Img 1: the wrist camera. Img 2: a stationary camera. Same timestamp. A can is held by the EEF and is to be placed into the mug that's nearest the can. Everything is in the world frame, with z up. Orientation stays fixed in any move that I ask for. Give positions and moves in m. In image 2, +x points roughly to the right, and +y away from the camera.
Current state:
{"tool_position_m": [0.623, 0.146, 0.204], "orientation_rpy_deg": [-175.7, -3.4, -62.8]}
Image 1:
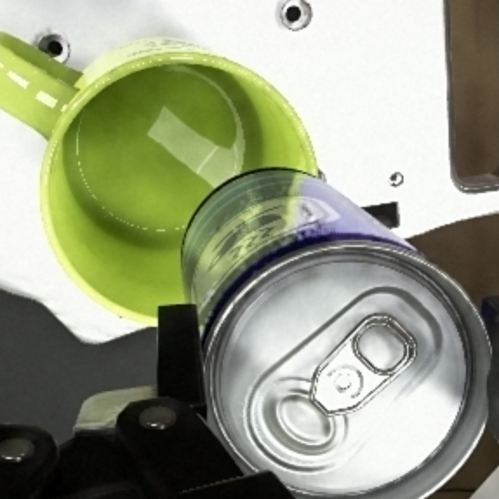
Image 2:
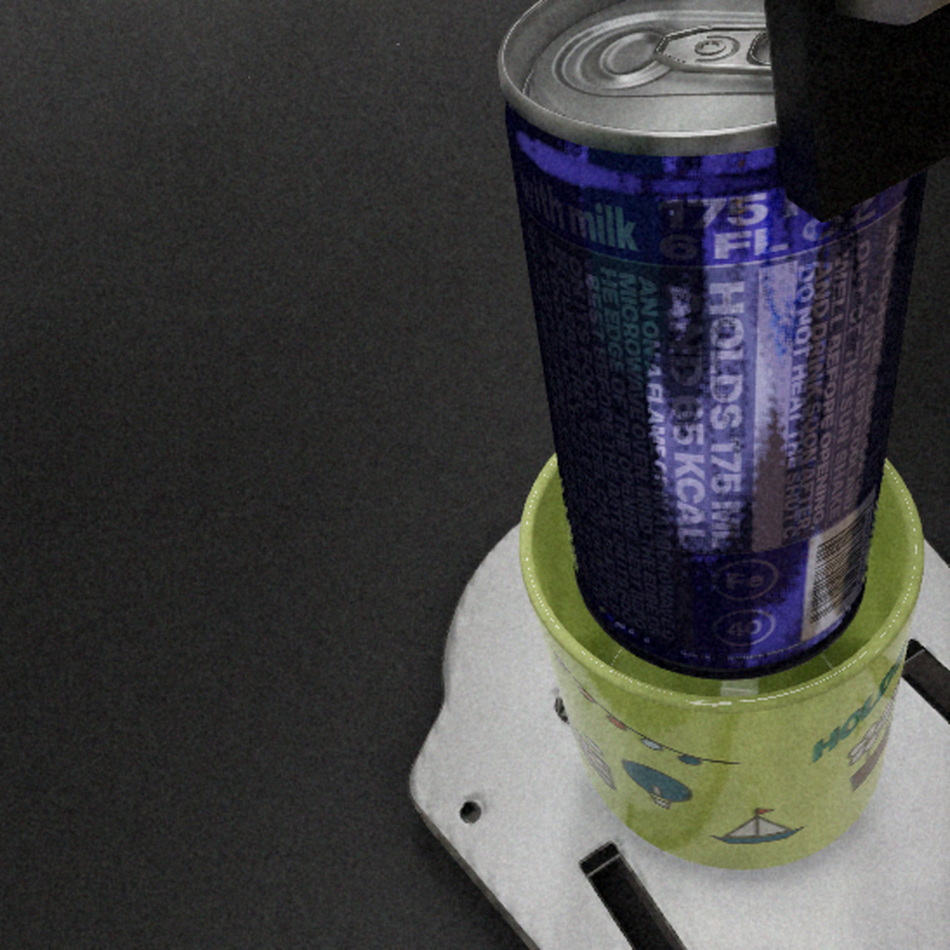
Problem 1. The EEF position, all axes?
[0.623, 0.146, 0.204]

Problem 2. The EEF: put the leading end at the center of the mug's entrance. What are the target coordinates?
[0.624, 0.172, 0.176]
